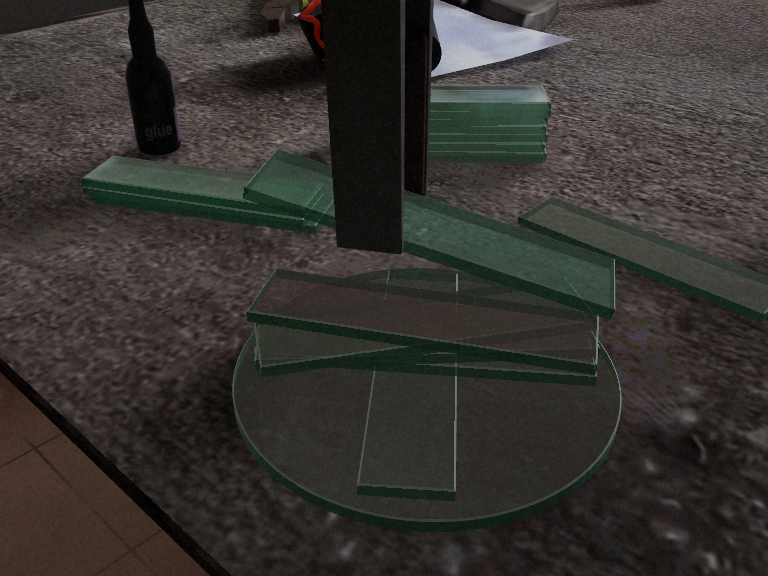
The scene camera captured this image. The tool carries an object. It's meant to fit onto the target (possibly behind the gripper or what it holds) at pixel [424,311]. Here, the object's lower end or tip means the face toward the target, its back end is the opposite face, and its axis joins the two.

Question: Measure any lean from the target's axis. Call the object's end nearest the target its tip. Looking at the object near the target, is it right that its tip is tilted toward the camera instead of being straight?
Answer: No

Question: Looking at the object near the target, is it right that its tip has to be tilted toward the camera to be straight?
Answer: Yes

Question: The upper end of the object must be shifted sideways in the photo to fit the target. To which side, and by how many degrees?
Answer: Left, 13°

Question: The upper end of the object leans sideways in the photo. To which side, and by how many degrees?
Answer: Right, 13°

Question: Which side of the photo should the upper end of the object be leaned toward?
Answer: The left.

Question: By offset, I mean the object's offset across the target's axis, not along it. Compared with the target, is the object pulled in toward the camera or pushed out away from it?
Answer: Pulled in

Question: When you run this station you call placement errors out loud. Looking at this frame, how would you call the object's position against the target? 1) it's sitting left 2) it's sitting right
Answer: 2
